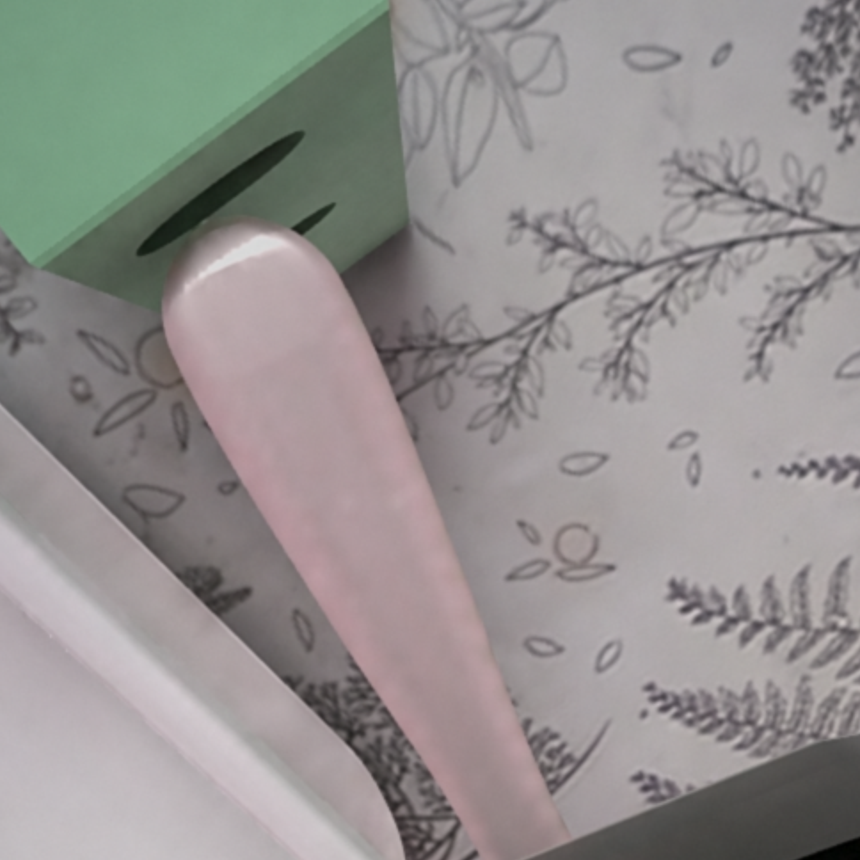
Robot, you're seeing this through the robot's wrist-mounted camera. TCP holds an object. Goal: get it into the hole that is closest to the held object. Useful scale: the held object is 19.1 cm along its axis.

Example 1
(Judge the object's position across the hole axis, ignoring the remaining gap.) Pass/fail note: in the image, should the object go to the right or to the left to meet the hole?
To the right
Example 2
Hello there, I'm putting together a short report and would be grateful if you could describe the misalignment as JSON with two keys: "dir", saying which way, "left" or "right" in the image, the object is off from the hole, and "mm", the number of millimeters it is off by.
{"dir": "left", "mm": 2.2}
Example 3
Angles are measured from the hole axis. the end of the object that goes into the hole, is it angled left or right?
right
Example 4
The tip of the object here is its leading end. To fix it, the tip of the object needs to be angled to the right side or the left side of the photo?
It needs to be angled to the left side.
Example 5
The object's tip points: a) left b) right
b
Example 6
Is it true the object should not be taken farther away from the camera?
No
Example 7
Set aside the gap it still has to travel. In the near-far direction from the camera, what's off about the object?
It's too near the camera.
